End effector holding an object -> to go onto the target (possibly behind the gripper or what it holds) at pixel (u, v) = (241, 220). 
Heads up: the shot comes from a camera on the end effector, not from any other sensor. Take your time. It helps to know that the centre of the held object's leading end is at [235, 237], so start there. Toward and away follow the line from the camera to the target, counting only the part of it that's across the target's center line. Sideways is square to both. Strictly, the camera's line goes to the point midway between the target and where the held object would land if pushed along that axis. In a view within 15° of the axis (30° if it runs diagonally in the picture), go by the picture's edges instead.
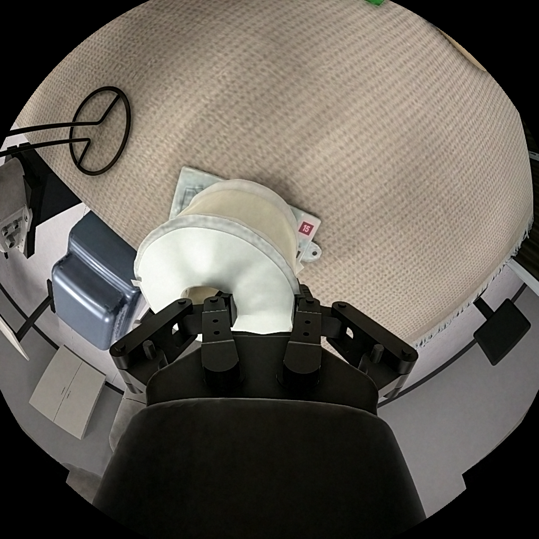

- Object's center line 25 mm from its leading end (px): [229, 249]
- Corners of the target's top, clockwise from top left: [181, 165], [323, 220], [294, 271], [167, 226]
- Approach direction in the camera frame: [0.00, -0.53, 0.85]

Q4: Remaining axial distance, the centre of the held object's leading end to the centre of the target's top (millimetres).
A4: Unclear from this far: roughly 10 to 34 mm. A closer look would settle it.
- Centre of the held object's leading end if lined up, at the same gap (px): [238, 227]
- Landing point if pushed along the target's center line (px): [238, 230]

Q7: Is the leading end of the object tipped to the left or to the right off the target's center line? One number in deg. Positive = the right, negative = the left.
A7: 4

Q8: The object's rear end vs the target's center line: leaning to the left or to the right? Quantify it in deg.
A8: 4° left

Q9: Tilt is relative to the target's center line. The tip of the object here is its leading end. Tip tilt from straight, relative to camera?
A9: 8° toward the camera.

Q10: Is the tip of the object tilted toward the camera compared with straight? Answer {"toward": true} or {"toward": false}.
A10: {"toward": true}

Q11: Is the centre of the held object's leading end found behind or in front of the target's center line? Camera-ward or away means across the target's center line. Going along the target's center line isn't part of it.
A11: Behind

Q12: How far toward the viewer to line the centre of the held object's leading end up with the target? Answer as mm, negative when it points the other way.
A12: 12
